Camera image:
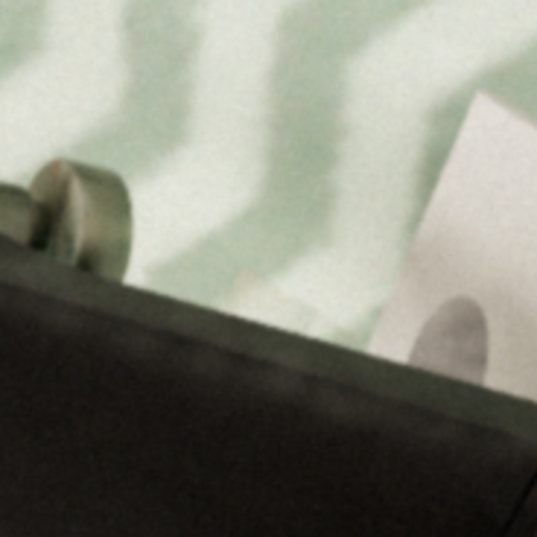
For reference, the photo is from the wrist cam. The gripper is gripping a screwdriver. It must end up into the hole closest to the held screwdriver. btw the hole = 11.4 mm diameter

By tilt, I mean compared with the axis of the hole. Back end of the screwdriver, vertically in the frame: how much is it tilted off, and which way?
5°, down
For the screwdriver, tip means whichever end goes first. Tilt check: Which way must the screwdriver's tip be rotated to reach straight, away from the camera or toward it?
The tip must be rotated 11° toward the camera.
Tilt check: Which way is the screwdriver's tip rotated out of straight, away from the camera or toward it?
The tip is rotated 11° away from the camera.
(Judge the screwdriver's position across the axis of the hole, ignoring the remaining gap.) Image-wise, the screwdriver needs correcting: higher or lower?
Lower
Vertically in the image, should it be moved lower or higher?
Lower
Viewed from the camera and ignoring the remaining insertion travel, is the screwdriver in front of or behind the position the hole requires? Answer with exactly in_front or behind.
behind
